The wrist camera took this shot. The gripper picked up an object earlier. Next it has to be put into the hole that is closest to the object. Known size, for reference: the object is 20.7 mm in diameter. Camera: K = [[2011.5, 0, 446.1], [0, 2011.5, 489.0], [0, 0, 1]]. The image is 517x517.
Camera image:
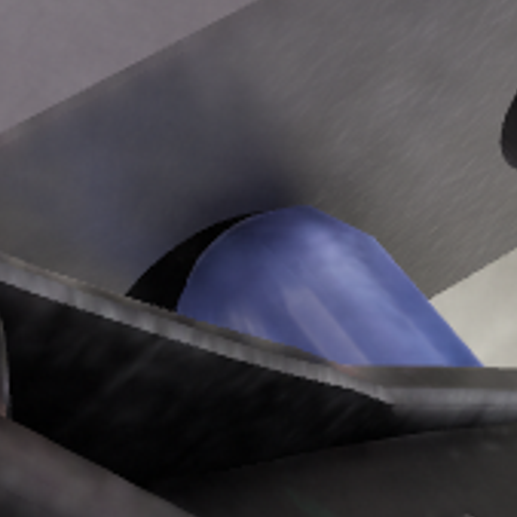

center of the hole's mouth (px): (207, 303)
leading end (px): (236, 254)
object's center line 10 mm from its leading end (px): (302, 334)
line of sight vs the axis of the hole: 60°
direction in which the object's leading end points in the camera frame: [-0.62, -0.74, 0.28]
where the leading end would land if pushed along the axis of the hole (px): (232, 250)
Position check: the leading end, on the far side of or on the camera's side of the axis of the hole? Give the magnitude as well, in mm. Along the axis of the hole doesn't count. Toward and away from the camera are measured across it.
4.7 mm to the camera's side
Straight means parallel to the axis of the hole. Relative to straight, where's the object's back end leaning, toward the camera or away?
It's leaning away from the camera.
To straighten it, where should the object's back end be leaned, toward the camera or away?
It should be leaned toward the camera.
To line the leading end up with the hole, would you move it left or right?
left
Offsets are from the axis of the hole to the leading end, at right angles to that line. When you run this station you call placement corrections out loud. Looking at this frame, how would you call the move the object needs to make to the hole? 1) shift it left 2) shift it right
1
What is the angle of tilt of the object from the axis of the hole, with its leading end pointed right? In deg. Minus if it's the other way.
-1
